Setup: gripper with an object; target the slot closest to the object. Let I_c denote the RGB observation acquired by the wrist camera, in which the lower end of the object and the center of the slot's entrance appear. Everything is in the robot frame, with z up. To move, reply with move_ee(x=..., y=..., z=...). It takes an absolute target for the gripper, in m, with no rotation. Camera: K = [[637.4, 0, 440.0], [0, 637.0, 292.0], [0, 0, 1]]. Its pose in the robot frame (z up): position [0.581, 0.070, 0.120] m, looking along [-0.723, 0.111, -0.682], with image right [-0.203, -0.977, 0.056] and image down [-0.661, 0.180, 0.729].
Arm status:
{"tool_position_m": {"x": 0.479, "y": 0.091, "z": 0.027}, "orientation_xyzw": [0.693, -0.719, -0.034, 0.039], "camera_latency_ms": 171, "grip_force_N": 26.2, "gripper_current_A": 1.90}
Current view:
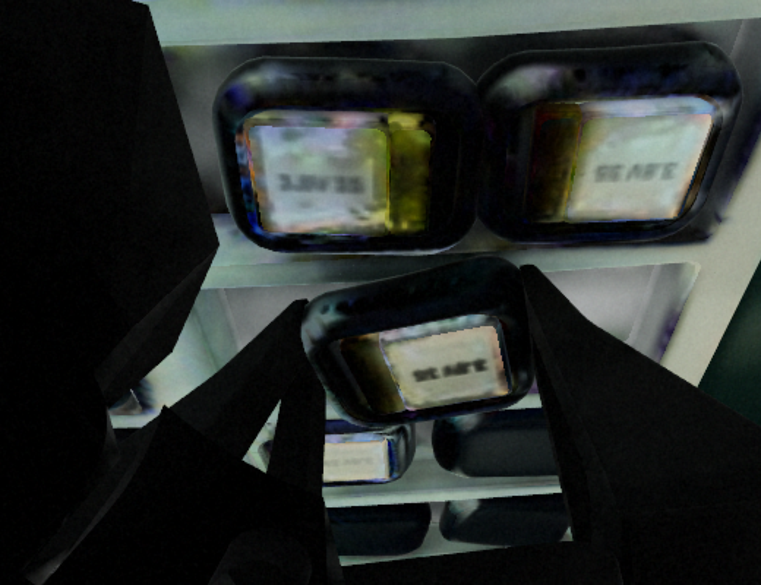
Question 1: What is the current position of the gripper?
{"x": 0.479, "y": 0.091, "z": 0.027}
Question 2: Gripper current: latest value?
1.90 A
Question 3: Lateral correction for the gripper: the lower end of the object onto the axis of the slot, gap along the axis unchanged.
move_ee(x=0.463, y=0.089, z=0.027)
